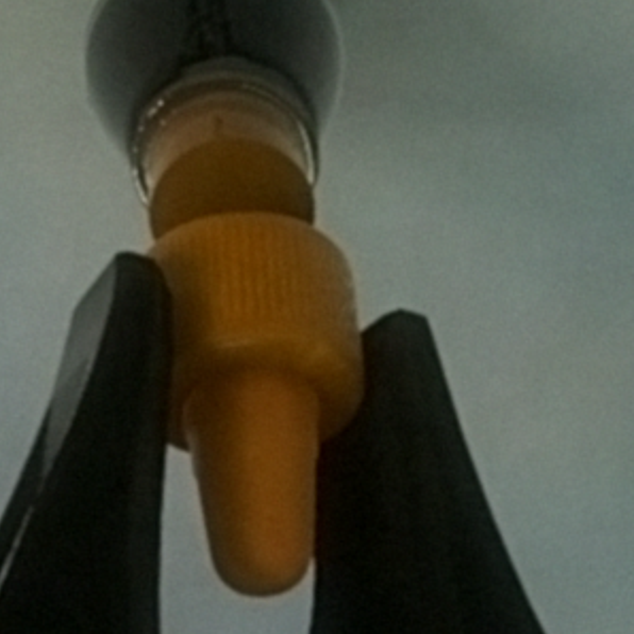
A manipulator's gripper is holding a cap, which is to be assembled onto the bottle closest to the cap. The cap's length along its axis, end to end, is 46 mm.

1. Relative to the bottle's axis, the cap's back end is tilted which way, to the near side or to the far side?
far side

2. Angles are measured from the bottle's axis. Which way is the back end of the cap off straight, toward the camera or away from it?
Away from the camera, by 18°.

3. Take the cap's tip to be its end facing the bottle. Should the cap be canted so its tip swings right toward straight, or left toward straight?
Left

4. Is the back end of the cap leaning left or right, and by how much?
Left, 2°

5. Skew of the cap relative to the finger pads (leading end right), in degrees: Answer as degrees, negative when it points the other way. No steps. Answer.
0

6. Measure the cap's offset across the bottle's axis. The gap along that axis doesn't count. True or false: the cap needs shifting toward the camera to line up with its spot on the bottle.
True

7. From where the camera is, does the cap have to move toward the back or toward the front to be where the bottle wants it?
front

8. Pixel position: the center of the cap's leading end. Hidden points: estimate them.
(241, 288)

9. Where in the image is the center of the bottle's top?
(232, 215)

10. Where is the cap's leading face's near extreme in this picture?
(229, 210)

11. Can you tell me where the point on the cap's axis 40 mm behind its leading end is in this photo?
(261, 545)

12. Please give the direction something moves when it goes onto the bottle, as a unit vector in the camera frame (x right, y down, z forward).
[-0.07, -0.33, 0.94]

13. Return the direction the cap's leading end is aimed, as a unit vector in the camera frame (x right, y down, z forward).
[-0.06, -0.61, 0.79]

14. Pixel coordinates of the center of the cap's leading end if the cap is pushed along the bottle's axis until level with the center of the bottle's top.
(235, 241)

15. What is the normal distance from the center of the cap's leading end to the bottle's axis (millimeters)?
4.5 mm
